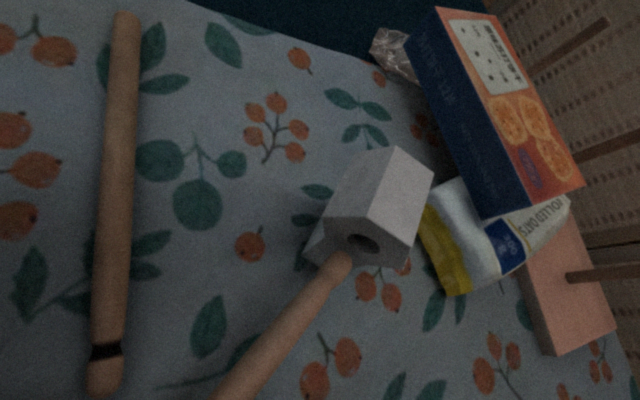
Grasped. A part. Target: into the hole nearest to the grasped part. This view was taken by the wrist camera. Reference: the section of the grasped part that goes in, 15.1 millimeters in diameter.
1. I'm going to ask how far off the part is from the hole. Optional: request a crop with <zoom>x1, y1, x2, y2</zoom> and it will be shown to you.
<zoom>270, 210, 420, 360</zoom>
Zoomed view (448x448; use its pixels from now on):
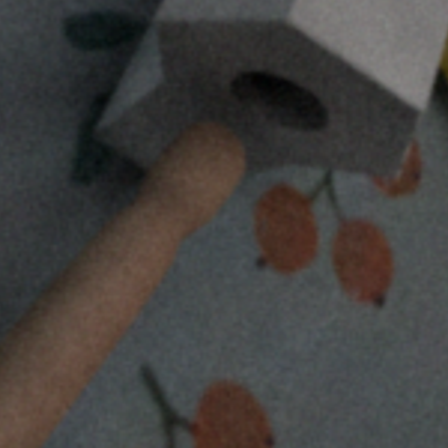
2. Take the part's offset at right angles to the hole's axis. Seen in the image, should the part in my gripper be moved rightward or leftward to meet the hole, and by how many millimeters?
Rightward, 6.3 mm
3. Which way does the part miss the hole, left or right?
left
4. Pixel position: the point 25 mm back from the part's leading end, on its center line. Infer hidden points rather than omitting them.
(149, 231)
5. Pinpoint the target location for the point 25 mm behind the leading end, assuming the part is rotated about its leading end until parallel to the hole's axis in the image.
(178, 249)
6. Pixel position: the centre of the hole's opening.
(278, 101)
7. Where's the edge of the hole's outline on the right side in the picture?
(327, 123)
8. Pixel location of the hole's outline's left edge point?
(230, 81)
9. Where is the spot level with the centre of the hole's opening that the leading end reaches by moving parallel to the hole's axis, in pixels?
(237, 114)
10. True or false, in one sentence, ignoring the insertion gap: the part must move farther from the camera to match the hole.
False, it must not move farther from the camera.
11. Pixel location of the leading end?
(229, 131)
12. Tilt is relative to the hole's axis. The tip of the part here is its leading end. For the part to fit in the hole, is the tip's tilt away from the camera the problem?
No
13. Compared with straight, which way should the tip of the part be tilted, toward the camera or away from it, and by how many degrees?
Away from the camera, 2°
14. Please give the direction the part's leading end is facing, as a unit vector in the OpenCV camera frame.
[0.63, -0.65, 0.42]
